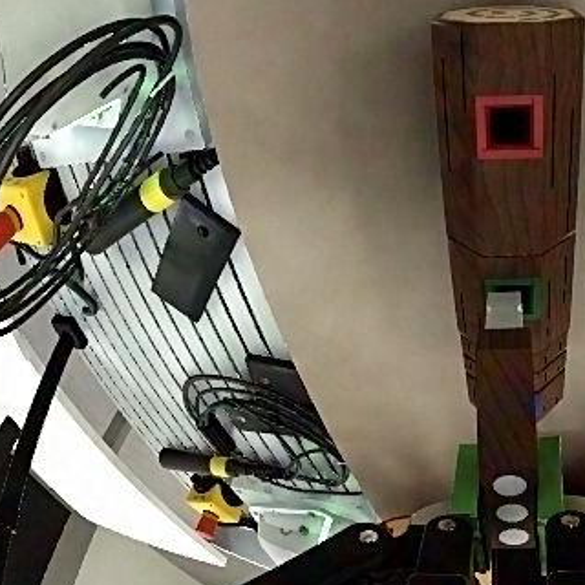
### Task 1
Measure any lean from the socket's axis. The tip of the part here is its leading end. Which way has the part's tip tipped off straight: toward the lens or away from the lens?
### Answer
Away from the lens, by 13°.

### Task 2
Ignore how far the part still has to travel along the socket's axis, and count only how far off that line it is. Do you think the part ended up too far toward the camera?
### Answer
Yes

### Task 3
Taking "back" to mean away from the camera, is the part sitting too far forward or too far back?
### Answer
too far forward

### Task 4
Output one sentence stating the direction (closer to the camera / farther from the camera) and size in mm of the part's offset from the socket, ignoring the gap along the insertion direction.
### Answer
The part is 4 mm closer to the camera.

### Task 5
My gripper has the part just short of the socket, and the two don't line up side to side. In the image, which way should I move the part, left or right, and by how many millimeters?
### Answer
Right, 3 mm
